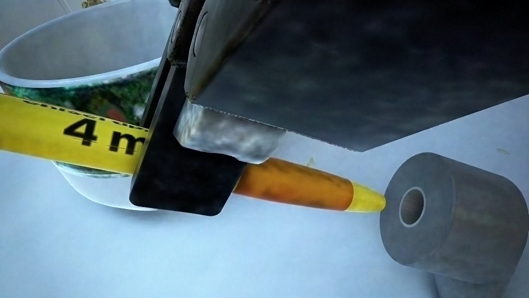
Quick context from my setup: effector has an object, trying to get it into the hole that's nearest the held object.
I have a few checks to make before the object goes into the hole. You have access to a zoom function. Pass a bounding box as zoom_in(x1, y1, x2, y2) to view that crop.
zoom_in(260, 118, 440, 298)
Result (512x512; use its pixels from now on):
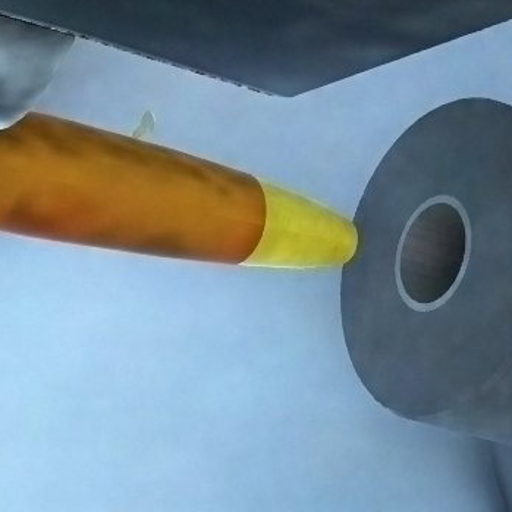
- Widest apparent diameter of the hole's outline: 103 px
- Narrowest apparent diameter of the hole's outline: 62 px
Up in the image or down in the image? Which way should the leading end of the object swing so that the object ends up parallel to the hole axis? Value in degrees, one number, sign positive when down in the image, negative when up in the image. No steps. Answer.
3
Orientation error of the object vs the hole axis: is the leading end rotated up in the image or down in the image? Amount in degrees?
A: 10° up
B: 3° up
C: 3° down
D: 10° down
B
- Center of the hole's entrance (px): (431, 252)
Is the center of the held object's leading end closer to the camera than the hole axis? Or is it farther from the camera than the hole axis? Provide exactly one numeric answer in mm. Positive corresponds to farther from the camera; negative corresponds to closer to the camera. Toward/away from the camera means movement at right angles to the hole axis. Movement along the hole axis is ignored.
0.7
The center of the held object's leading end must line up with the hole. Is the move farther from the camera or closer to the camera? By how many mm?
Closer, 0.7 mm
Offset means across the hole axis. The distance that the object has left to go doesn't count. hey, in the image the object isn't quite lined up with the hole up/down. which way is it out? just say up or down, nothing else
down
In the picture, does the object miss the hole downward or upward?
It misses downward in the picture.
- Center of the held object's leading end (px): (344, 241)
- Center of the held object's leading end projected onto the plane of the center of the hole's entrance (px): (424, 265)
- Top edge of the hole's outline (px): (445, 202)
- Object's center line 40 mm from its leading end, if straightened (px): (9, 143)
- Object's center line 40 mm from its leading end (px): (27, 175)
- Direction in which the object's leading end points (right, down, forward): [0.89, 0.22, 0.40]
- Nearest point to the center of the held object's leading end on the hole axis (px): (351, 228)
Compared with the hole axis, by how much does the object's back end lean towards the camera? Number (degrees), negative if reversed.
11
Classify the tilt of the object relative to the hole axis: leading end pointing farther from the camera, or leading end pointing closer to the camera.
Farther
